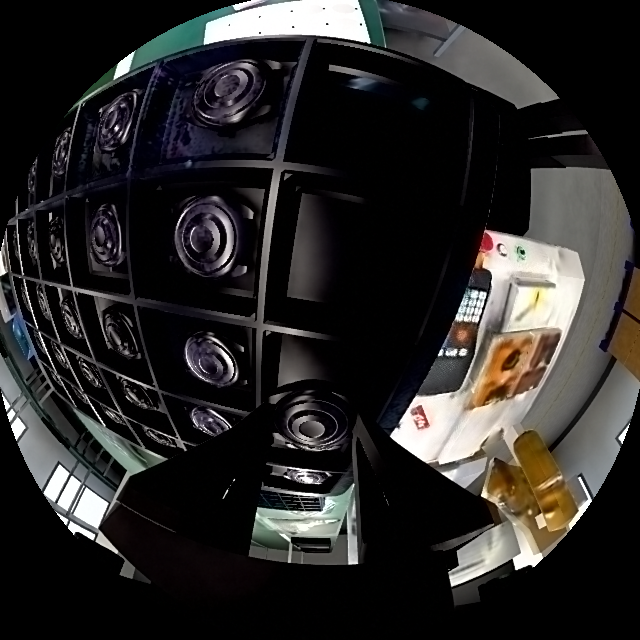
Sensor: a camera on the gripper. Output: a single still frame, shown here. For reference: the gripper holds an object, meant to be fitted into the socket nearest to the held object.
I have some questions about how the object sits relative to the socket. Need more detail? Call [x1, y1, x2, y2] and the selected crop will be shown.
[150, 180, 450, 480]
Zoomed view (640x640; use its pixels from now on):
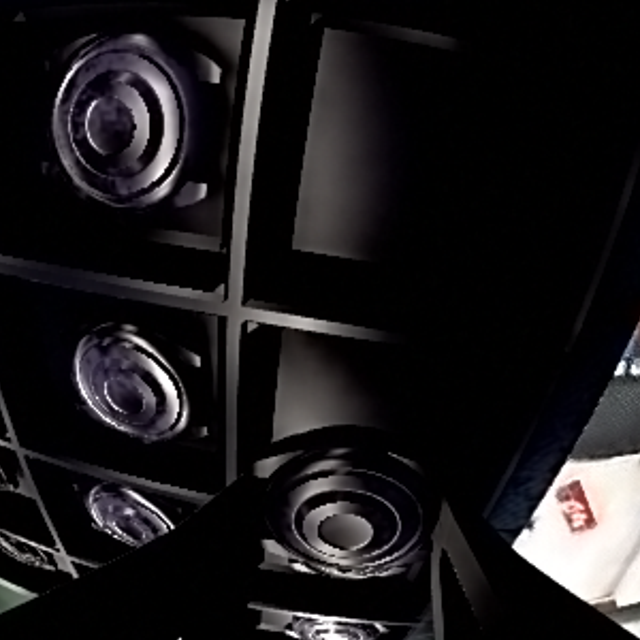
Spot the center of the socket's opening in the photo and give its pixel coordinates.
(381, 452)
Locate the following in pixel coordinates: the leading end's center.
(349, 490)
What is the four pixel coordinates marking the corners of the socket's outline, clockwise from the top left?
(242, 320), (561, 369), (476, 534), (237, 506)
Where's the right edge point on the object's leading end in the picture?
(437, 491)
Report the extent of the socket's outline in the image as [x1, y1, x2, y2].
[237, 320, 561, 534]
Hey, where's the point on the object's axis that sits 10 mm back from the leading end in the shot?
(346, 523)
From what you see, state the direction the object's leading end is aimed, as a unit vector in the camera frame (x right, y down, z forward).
[0.03, -0.36, 0.93]
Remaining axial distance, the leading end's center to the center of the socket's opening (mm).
9.4 mm
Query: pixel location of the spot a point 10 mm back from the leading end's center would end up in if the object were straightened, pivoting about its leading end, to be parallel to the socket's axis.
(347, 525)
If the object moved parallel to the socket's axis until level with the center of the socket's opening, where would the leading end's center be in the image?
(350, 461)
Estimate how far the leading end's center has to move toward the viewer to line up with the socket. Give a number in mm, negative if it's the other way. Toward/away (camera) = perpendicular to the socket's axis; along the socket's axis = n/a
+3.3
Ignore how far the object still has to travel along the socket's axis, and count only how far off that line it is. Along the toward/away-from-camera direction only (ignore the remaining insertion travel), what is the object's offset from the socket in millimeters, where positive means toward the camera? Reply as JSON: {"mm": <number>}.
{"mm": -3.3}
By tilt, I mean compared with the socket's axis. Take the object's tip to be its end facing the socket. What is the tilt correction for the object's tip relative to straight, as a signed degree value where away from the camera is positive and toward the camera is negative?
-5.9°
